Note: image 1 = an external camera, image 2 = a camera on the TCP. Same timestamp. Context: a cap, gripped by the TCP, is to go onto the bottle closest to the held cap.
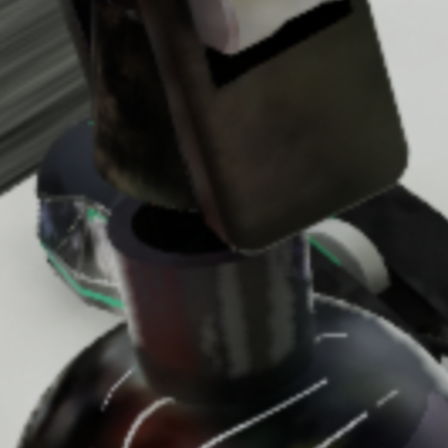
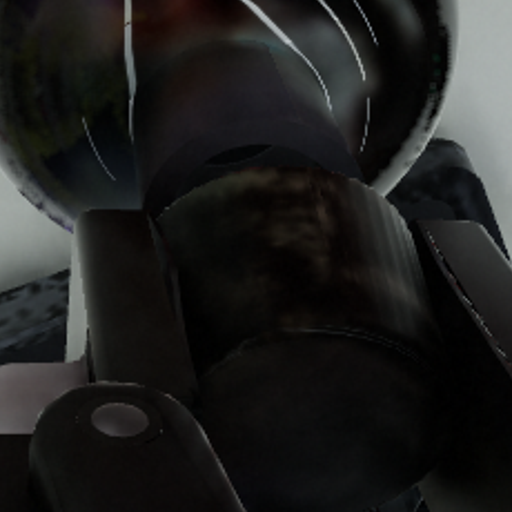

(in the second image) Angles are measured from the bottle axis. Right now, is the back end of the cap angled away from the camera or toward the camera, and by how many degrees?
Away from the camera, 8.6 degrees
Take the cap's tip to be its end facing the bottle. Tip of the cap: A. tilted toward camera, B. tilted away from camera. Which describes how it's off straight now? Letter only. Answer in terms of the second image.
A
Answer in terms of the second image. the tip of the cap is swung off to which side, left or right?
right
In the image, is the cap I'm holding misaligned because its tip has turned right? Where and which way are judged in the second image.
Yes
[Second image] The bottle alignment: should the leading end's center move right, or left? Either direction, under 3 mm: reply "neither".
neither
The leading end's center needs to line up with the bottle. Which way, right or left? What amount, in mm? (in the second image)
0.2 mm left
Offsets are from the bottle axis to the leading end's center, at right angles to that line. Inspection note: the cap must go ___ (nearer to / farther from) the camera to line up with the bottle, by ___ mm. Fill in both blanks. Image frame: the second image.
Nearer to, 2.6 mm
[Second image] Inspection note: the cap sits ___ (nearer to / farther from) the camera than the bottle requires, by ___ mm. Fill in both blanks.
Farther from, 2.6 mm
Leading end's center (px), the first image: [215, 161]
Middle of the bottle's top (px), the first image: [205, 215]
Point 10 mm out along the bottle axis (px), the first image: [194, 135]
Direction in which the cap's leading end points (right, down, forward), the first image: [-0.04, 0.92, 0.40]
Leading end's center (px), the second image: [271, 270]
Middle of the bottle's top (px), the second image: [254, 217]
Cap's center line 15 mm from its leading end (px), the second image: [295, 389]
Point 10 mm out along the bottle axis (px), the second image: [270, 276]
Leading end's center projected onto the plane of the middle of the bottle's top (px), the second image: [262, 237]
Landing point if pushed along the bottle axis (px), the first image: [221, 205]
